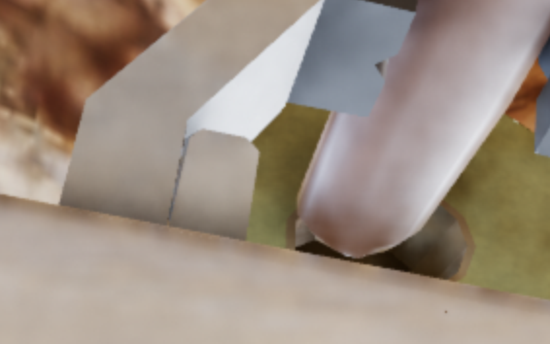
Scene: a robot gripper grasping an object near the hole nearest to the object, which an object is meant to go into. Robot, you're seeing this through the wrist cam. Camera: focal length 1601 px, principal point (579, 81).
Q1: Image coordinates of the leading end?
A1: (356, 220)
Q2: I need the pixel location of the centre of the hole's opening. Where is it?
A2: (383, 240)
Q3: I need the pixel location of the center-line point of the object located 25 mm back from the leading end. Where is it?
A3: (403, 137)
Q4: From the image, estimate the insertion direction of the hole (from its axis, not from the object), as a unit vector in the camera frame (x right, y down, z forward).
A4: [-0.35, 0.39, 0.85]
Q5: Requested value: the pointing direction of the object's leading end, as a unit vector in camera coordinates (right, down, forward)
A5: [-0.33, 0.46, 0.82]
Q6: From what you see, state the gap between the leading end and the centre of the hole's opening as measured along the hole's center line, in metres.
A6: 0.005
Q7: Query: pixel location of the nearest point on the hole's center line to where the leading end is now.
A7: (391, 229)
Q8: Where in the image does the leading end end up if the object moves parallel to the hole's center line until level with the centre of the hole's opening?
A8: (348, 232)
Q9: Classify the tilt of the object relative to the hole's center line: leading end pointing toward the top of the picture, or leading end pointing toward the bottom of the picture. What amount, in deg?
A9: 4° down
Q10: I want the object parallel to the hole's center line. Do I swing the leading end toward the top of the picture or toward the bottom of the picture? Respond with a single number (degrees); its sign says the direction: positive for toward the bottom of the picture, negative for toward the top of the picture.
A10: -4
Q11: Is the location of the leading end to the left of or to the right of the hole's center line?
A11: Left
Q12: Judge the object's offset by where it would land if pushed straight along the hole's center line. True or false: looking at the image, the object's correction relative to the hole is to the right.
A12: True
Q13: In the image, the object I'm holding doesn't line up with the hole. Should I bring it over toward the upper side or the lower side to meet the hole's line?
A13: lower
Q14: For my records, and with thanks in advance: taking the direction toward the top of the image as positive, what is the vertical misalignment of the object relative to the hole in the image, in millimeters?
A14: +1 mm
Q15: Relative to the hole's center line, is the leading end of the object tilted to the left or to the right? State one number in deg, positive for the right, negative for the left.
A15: 1
